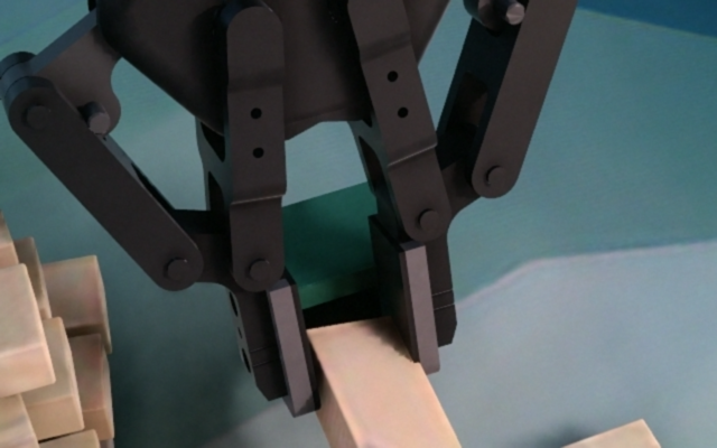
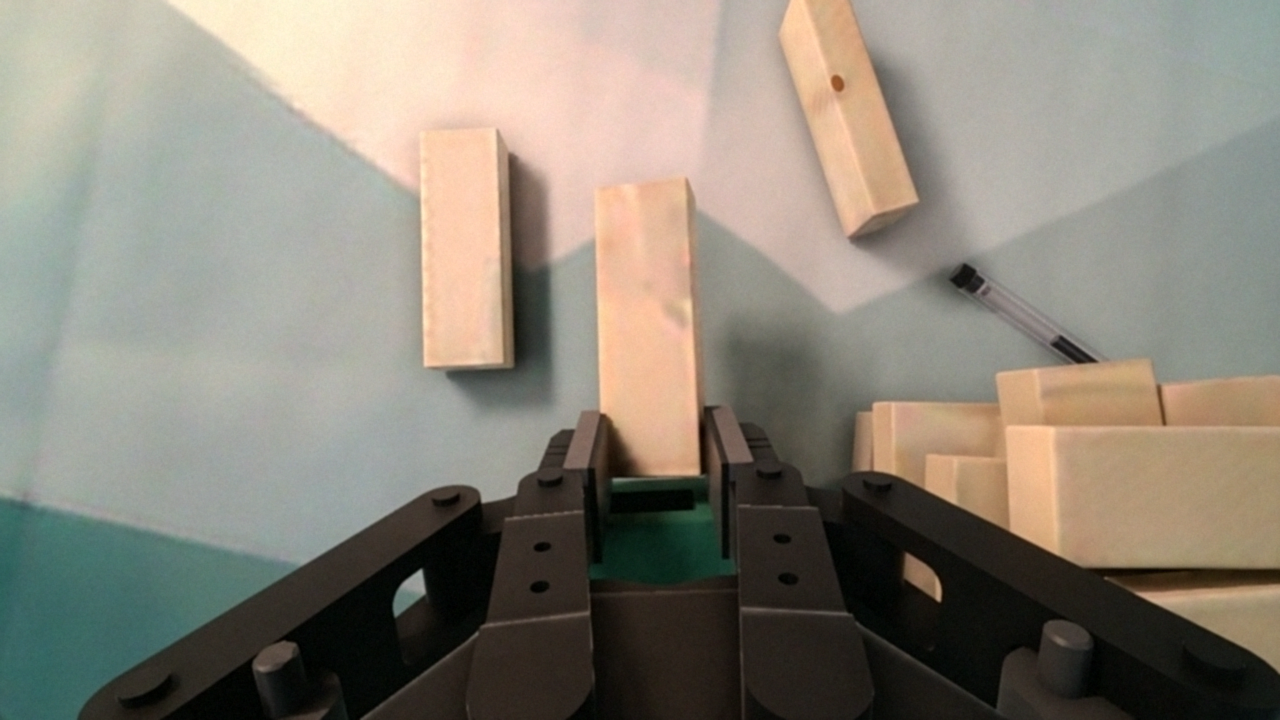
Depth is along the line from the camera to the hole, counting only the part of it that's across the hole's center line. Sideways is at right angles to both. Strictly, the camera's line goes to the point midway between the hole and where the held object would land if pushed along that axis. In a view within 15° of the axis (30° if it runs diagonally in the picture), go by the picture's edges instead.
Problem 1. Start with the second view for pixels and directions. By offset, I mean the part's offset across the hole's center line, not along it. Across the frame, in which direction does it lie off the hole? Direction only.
right

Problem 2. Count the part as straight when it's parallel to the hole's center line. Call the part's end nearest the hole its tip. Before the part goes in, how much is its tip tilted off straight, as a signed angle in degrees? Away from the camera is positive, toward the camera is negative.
-14°
